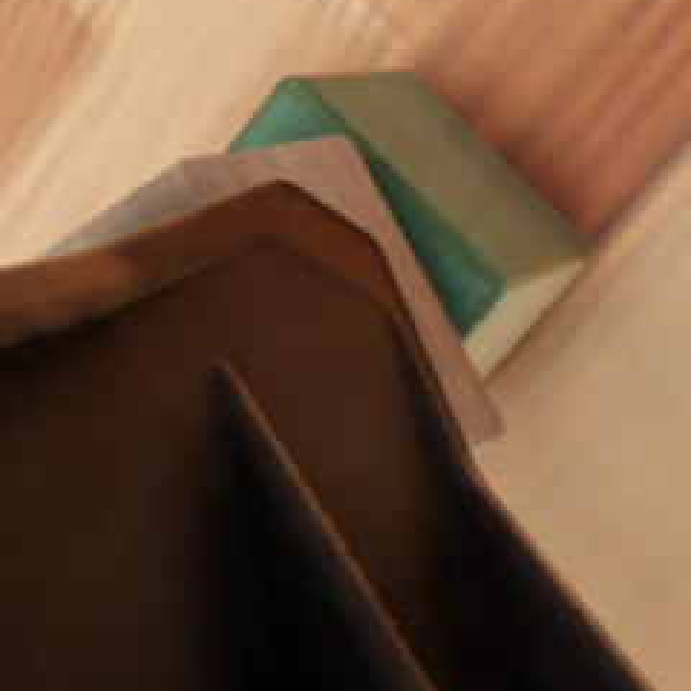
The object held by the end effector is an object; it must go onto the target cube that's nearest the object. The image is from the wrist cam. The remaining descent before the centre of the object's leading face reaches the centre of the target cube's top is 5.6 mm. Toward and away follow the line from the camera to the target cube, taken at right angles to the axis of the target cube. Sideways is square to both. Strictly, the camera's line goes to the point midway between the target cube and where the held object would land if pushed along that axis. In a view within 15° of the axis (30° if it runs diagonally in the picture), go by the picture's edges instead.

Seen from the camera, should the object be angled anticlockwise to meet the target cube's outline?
Yes
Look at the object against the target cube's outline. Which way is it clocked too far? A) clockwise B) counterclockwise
A
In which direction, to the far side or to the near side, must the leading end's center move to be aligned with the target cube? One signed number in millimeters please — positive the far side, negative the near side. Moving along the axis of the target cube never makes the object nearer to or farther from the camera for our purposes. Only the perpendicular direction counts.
0.5
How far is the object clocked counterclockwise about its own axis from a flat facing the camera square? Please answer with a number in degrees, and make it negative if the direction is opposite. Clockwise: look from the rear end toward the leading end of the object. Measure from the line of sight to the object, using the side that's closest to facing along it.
8
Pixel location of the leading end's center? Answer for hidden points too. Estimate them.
[300, 353]
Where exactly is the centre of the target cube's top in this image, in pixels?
[301, 284]
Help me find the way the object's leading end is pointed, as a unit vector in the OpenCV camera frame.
[0.48, -0.01, 0.88]
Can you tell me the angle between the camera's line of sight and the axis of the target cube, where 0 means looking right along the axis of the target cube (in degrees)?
28
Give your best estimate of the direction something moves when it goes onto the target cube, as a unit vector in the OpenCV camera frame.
[0.46, -0.01, 0.89]
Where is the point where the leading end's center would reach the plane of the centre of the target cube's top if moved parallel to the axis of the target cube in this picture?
[327, 342]
